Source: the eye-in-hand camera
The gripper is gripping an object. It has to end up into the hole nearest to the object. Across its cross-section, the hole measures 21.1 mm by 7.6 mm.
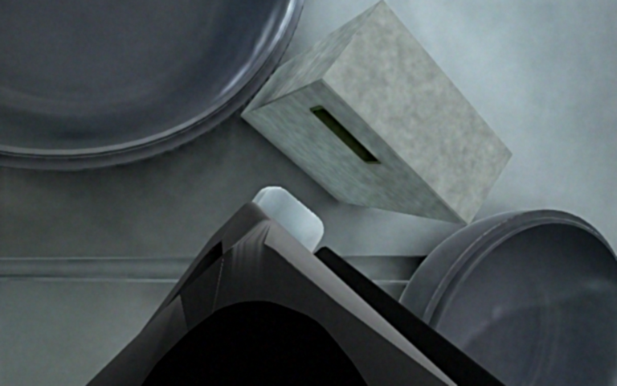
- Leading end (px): (298, 203)
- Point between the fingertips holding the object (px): (273, 244)
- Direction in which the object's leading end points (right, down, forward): [0.54, -0.80, 0.28]
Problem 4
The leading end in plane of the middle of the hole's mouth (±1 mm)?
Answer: No
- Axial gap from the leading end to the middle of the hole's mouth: 22.3 mm
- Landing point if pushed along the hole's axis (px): (346, 136)
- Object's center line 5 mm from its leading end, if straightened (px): (286, 219)
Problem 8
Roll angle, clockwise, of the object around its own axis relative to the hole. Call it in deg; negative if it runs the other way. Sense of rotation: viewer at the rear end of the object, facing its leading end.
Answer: 1
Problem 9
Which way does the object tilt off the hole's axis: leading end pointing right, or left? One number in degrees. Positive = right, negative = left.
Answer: -2
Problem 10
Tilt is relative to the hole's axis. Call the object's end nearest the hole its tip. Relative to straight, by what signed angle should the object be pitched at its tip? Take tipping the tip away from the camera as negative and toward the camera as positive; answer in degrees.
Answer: +5°
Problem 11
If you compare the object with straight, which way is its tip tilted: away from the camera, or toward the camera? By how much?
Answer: Away from the camera, 5 degrees
